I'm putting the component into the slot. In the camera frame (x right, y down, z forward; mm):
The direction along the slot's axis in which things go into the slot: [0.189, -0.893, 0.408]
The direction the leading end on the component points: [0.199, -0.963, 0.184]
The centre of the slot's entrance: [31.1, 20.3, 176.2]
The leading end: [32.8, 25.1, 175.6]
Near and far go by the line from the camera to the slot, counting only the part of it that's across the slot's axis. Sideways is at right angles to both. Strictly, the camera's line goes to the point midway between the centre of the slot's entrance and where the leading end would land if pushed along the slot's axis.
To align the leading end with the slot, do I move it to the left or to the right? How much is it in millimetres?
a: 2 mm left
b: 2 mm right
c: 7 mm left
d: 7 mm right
a

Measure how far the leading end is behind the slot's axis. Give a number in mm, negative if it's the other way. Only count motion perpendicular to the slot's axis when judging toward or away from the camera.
2

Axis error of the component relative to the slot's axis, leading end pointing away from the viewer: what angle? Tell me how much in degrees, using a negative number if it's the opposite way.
-13

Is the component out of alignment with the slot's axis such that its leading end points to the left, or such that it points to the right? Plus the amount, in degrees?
3° right
